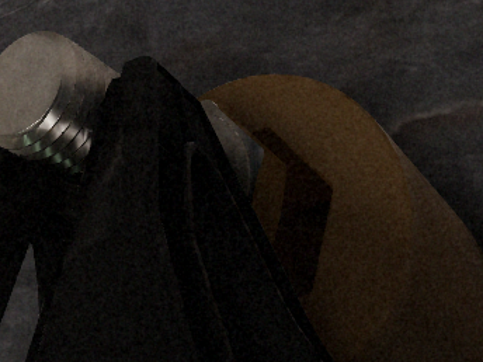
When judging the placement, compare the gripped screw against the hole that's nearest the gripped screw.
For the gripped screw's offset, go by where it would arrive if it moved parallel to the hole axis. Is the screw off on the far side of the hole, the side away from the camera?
Yes
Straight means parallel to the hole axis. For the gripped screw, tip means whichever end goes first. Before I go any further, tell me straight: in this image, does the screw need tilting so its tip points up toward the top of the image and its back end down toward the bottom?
No
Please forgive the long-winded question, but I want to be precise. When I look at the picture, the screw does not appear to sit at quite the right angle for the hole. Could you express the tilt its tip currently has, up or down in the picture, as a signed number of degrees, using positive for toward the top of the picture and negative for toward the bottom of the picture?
+4.2°
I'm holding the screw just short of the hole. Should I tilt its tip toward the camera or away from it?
Toward the camera.
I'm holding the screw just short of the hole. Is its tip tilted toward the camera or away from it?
Away from the camera.
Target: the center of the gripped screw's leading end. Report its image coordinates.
[215, 199]
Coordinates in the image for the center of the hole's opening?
[243, 218]
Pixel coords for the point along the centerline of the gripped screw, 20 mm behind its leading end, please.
[148, 159]
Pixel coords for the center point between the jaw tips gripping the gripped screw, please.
[110, 116]
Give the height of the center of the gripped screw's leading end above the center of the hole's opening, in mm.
1.3
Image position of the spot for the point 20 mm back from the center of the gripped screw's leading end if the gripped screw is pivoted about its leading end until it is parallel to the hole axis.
[148, 146]
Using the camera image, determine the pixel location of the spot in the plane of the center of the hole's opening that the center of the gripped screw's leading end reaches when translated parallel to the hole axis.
[219, 203]
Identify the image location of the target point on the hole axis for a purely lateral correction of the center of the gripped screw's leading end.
[239, 215]
